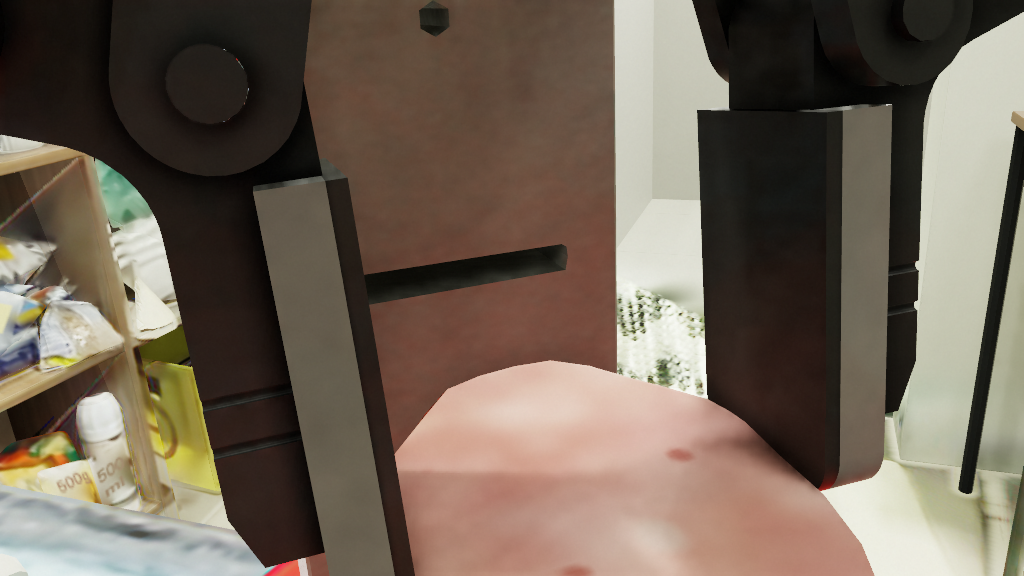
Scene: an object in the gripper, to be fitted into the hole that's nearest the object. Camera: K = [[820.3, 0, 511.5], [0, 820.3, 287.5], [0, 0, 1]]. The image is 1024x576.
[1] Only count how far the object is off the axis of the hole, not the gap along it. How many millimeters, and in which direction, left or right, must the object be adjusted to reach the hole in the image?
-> 6 mm, right
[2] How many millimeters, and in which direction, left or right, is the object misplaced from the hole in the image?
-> 6 mm, left
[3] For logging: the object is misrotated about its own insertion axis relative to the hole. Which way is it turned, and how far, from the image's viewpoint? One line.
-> counterclockwise 3 degrees
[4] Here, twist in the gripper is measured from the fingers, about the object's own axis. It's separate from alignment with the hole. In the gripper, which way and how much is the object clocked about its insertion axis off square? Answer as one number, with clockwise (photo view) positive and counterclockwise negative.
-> -2°
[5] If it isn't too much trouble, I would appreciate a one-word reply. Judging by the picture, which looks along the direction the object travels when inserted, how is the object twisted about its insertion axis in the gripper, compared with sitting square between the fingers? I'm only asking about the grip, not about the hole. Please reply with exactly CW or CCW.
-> CCW
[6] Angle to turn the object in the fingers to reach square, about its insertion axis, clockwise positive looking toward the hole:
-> +2°
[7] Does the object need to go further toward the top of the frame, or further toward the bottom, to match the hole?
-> Further toward the top
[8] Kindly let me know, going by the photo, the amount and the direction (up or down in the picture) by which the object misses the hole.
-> Down, 2 mm
